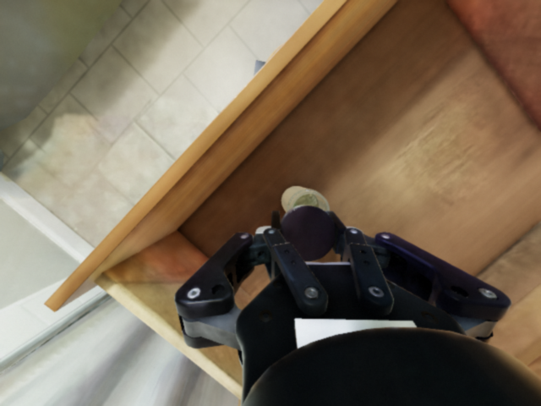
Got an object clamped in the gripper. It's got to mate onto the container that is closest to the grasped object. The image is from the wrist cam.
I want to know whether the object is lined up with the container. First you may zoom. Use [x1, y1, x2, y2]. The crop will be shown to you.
[240, 160, 350, 270]
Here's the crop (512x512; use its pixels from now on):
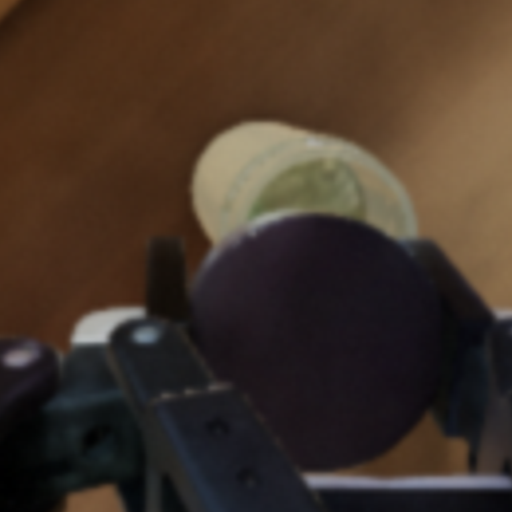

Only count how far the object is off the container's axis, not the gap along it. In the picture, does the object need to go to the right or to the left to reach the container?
It needs to go to the right.

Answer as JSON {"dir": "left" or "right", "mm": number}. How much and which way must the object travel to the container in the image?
{"dir": "right", "mm": 9.5}

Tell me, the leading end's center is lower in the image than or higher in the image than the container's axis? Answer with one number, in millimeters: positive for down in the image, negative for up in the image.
12.0

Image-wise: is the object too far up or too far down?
Too far down

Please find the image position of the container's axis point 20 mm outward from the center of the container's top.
(350, 259)

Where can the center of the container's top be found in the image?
(325, 240)

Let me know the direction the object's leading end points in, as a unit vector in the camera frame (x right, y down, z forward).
[0.01, -0.05, 1.00]

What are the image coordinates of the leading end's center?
(302, 330)

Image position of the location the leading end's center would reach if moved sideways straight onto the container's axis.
(357, 265)

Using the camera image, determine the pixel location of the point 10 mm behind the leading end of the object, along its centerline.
(313, 342)
